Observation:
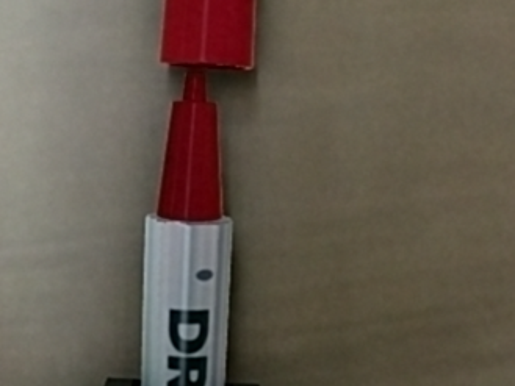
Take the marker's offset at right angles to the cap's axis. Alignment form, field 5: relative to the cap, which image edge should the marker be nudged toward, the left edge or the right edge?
Right edge
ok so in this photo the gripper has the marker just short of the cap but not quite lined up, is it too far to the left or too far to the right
too far to the left
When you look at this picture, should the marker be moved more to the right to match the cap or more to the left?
right
